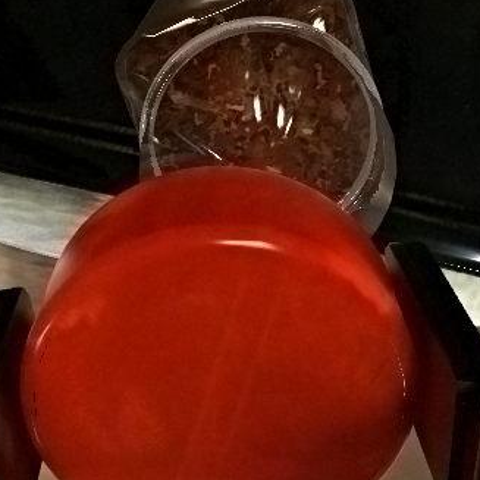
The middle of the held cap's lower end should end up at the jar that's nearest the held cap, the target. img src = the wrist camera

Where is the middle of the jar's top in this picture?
(268, 173)
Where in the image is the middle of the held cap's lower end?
(218, 332)
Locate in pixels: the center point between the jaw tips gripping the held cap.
(212, 307)
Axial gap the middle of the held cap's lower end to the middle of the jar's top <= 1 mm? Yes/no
No
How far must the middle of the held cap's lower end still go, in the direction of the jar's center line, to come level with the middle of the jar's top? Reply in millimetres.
34.8 mm
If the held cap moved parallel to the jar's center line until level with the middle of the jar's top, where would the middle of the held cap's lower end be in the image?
(219, 237)
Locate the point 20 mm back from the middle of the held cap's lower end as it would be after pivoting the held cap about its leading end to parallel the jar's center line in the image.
(218, 410)
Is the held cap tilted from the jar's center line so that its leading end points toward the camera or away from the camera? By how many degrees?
Away, 1 degree
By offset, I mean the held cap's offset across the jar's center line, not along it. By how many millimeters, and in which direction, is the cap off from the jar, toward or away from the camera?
12.9 mm away from the camera
